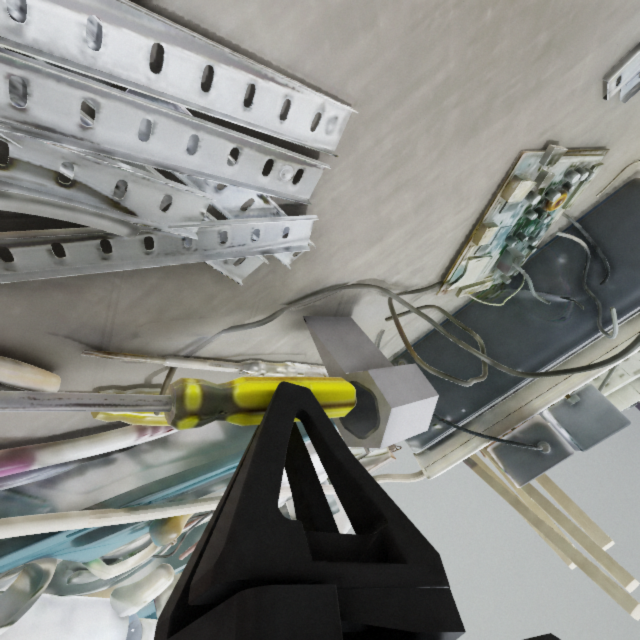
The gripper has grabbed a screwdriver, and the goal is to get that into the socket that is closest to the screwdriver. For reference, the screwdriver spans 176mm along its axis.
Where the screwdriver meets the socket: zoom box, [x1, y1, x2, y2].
[230, 300, 430, 500]
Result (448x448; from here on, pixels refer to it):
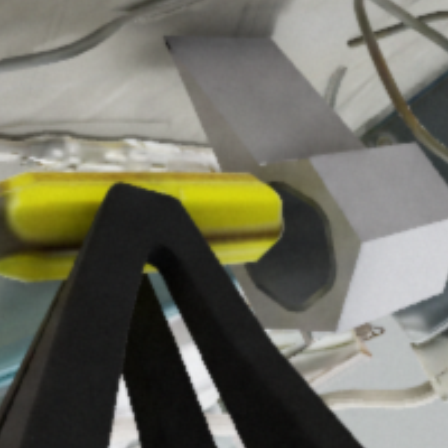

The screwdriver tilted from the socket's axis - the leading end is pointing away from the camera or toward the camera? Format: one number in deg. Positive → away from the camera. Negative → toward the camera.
-3.6

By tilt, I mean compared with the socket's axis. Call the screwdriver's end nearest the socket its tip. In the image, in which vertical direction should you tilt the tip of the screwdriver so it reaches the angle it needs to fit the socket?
Up

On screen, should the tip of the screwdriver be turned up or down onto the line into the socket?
up
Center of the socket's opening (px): (284, 245)
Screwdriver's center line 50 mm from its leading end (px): (73, 221)
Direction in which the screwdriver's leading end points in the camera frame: [0.79, 0.12, 0.61]
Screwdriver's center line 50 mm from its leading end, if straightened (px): (87, 255)
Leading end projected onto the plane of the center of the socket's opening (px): (277, 215)
